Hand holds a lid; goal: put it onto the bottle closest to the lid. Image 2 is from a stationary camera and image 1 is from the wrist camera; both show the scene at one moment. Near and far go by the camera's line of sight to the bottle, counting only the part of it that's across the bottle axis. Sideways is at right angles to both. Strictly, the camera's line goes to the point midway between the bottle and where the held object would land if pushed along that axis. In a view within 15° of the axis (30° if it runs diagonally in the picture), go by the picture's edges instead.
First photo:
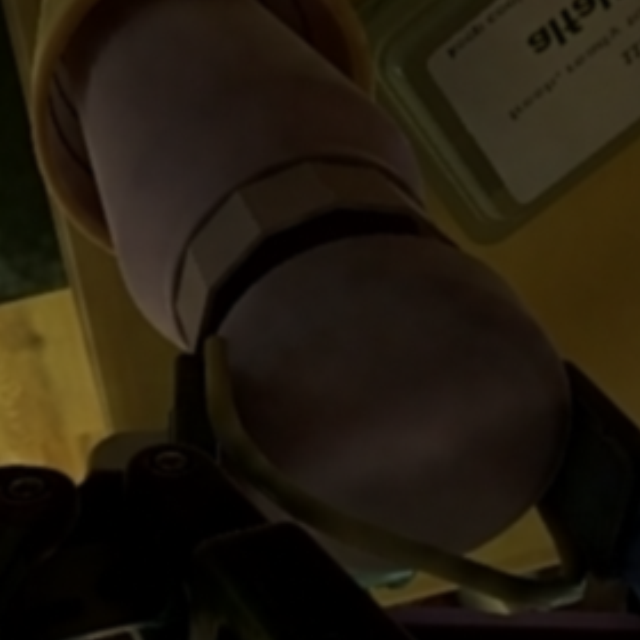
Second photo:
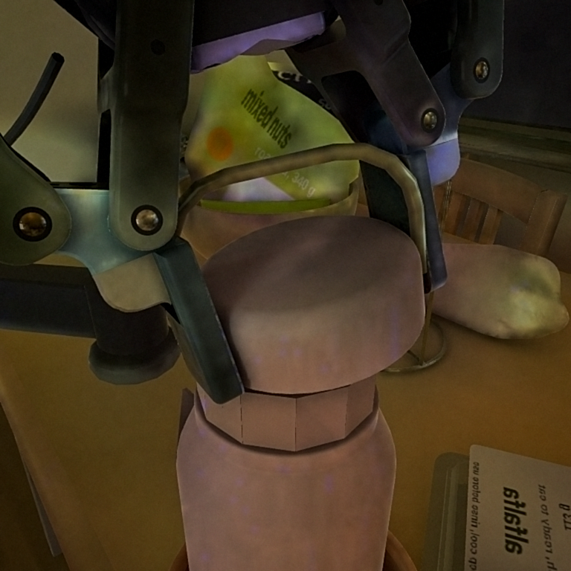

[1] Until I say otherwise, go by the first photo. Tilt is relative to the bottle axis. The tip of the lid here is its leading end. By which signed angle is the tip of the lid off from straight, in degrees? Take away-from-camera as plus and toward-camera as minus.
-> +9°

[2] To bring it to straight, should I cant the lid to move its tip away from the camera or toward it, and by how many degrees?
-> Tip toward the camera, 9°

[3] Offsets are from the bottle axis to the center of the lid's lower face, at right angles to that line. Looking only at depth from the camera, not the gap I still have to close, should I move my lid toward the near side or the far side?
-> Toward the near side.

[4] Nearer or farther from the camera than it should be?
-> farther
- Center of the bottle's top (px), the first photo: (334, 331)
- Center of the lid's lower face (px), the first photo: (368, 383)
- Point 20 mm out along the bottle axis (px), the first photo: (375, 396)
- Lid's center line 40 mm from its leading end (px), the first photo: (421, 539)
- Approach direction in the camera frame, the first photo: [-0.17, -0.51, 0.84]
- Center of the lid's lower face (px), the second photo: (312, 320)
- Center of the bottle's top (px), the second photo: (286, 338)
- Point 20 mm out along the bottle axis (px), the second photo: (287, 275)
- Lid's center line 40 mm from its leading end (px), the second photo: (283, 180)
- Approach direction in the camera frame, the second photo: [-0.01, 0.89, 0.45]
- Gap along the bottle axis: 0.0081 m
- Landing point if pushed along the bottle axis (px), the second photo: (311, 345)
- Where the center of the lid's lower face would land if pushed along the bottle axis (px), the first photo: (352, 358)

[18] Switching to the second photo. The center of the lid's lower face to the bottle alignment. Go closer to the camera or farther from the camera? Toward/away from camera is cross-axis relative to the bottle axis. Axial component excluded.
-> Farther

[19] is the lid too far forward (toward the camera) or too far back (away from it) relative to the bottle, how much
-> too far forward, 3.4 mm
